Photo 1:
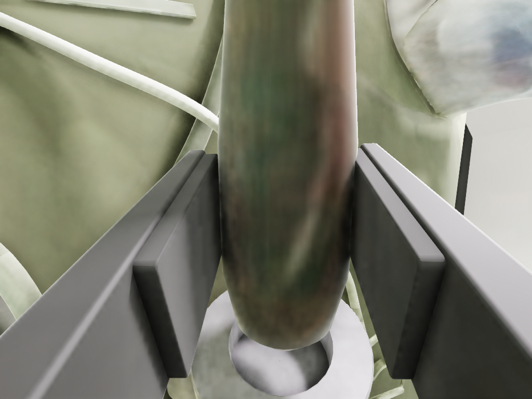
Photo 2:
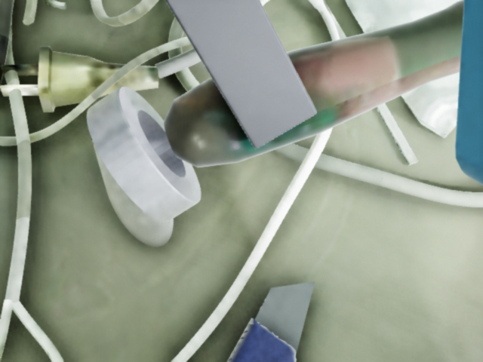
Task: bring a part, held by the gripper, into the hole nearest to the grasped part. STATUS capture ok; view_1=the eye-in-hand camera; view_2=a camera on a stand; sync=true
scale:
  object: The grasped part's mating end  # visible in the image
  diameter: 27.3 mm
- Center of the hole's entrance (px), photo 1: (280, 339)
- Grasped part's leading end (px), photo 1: (283, 334)
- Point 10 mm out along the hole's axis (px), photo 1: (281, 316)
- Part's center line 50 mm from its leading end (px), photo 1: (286, 154)
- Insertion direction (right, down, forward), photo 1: [0.00, 0.86, 0.52]
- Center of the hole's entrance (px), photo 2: (162, 143)
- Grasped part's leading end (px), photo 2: (168, 140)
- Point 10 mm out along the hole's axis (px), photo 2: (184, 129)
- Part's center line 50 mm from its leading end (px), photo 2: (297, 95)
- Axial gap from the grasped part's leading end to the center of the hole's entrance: 3 mm
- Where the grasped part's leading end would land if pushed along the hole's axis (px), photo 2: (162, 144)
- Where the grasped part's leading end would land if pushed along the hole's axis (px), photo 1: (283, 340)
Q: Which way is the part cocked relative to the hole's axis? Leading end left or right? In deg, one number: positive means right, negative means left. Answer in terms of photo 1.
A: +1.2
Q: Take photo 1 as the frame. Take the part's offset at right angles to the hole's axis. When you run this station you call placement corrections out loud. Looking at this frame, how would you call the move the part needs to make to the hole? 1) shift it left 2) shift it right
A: 1
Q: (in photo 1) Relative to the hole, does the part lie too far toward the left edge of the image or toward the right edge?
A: It lies too far toward the right edge.
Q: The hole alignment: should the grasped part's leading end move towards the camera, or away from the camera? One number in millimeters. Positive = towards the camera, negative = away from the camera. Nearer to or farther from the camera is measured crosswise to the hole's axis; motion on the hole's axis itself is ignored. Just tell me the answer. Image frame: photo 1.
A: 0
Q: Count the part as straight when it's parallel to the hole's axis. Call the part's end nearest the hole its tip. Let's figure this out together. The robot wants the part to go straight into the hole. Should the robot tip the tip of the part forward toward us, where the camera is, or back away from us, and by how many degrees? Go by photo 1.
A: Back away from us, 14.6 degrees.
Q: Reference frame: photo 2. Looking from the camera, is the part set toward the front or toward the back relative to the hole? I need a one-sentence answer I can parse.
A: It is set toward the front.
